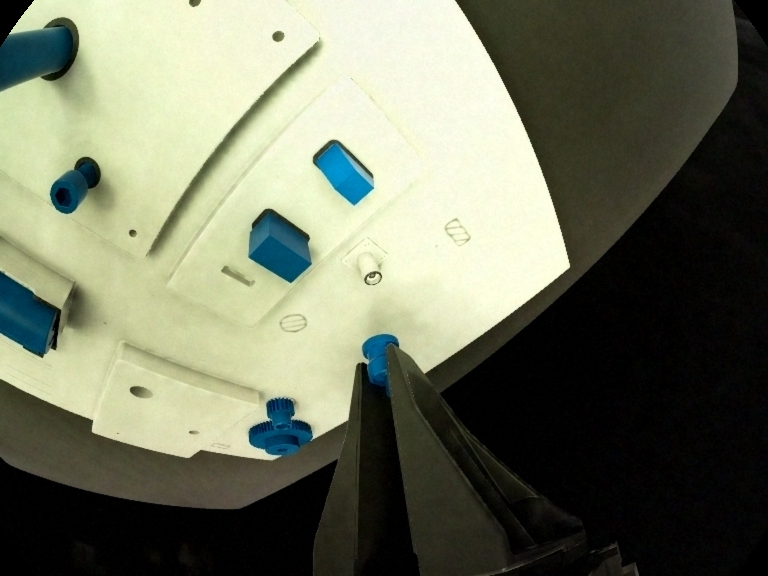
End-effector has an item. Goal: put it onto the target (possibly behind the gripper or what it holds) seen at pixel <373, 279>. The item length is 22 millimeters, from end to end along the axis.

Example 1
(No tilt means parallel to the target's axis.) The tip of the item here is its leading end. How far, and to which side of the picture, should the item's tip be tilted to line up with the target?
5° to the left

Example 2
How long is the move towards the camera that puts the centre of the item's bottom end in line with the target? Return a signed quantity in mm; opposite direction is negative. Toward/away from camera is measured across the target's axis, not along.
2

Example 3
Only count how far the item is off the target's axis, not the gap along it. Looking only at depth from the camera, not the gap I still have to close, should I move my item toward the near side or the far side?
Toward the near side.

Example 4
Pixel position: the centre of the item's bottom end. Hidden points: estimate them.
[379, 344]

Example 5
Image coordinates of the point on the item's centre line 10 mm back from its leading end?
[385, 366]

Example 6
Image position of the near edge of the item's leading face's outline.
[375, 334]

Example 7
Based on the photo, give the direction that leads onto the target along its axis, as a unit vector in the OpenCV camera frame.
[-0.29, -0.68, 0.67]

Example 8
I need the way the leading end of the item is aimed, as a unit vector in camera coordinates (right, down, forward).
[-0.21, -0.73, 0.65]

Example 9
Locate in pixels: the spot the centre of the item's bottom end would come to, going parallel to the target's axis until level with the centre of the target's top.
[359, 287]

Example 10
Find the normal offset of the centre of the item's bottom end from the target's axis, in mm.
7
